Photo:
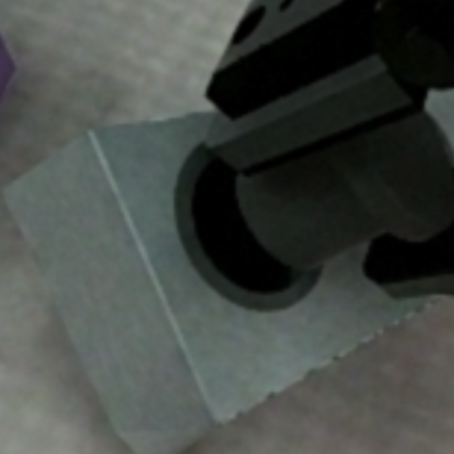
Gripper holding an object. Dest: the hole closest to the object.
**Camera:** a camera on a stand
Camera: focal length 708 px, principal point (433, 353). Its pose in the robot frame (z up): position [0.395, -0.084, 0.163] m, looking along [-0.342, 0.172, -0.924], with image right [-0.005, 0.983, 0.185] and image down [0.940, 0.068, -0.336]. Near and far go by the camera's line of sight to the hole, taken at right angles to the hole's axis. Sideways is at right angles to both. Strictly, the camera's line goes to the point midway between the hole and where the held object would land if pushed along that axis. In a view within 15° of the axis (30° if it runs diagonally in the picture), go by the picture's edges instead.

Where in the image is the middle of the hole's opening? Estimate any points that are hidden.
(258, 222)

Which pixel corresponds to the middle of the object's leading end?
(280, 216)

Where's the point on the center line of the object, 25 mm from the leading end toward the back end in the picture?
(393, 146)

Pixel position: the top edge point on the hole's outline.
(228, 151)

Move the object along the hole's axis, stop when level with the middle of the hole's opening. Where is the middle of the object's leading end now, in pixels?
(258, 224)

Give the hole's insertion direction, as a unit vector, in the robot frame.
[-0.13, -0.62, -0.77]

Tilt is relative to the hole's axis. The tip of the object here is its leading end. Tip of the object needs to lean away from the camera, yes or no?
Yes

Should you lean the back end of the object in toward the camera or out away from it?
toward

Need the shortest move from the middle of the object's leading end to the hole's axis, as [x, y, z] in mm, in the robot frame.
[-0.2, -0.1, 0.2]

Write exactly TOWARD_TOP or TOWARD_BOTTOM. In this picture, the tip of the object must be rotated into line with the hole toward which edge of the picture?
TOWARD_TOP
